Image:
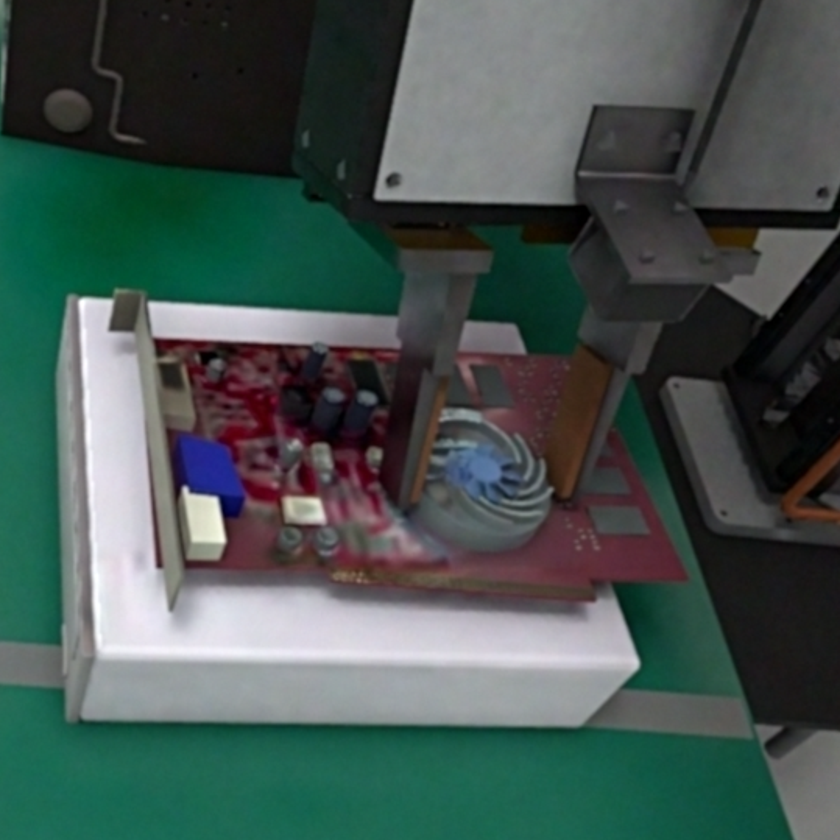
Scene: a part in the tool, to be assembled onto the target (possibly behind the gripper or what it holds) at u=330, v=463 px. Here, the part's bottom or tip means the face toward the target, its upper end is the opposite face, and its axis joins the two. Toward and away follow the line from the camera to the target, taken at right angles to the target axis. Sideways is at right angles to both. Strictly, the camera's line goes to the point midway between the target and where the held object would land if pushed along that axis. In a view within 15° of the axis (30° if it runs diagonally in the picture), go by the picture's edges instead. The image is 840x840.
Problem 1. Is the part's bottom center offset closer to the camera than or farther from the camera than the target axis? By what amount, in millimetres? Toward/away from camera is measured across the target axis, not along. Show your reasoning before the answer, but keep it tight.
Bottom at [390, 461], target at [330, 463]
Gap along the axis ≈ 13.6 mm
Pushed straight on, it lands at [377, 486]
Its miss has a component of 1.2 px closer to the camera
Scale that way ≈ 2.26 px/mm
Offset = 1.2 / 2.26 = 0.5 mm
Final answer: Closer, 0.5 mm
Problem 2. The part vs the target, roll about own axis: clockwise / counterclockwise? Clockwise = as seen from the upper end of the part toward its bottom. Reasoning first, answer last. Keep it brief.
Across its bottom, its midline runs from [126, 458] to [633, 464]
Matched to the target, that would run from [125, 447] to [638, 475]
So it's rolled about 3° counterclockwise
Final answer: Counterclockwise
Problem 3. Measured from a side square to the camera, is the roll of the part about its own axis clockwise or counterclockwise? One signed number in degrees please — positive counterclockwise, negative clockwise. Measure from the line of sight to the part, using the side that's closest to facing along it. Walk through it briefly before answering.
Across its bottom, its midline runs from [126, 458] to [633, 464]
Square to the camera, that would run from [153, 348] to [651, 585]
So it's rolled about 34° counterclockwise
Final answer: 34
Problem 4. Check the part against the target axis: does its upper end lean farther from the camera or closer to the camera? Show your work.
If it were straight, the part would be seen about 43° from end-on
It's seen about 46° from end-on
Its upper end leans 46 - 43 = 3° farther from the camera, so its bottom points closer to the camera
Final answer: Farther
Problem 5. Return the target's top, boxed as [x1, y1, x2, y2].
[67, 292, 643, 666]
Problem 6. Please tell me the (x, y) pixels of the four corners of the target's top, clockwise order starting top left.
[67, 292], [516, 321], [643, 666], [81, 653]
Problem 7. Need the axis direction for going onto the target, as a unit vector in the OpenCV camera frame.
[-0.13, 0.62, 0.77]
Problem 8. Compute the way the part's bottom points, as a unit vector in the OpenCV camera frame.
[-0.14, 0.66, 0.74]
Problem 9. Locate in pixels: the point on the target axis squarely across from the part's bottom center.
[342, 437]
